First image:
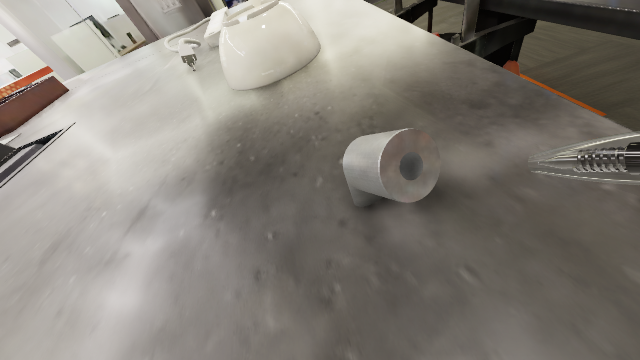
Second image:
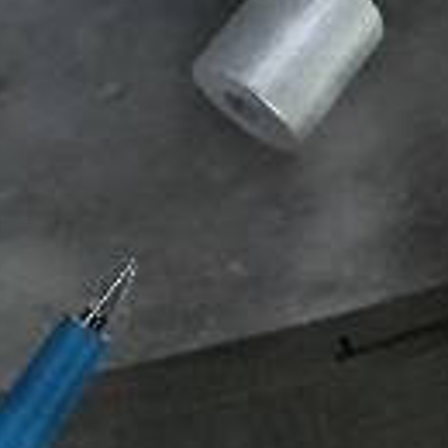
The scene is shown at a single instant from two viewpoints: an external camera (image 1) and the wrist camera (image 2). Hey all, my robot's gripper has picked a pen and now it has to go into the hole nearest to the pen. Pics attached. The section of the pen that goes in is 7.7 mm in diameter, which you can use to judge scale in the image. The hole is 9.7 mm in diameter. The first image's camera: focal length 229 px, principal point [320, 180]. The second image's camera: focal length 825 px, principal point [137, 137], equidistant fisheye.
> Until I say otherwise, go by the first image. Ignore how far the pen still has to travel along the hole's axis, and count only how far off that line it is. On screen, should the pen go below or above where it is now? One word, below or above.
below
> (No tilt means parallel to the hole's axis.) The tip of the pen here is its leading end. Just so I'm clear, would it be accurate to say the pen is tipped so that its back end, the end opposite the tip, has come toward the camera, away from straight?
No
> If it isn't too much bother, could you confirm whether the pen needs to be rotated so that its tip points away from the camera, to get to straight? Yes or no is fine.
Yes
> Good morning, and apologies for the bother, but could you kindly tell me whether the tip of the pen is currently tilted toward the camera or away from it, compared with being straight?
Toward
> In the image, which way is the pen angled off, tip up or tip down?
Tip down
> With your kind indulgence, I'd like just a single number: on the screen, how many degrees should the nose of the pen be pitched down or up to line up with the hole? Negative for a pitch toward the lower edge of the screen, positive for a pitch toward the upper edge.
+5°
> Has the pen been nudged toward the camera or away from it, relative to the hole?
Toward it
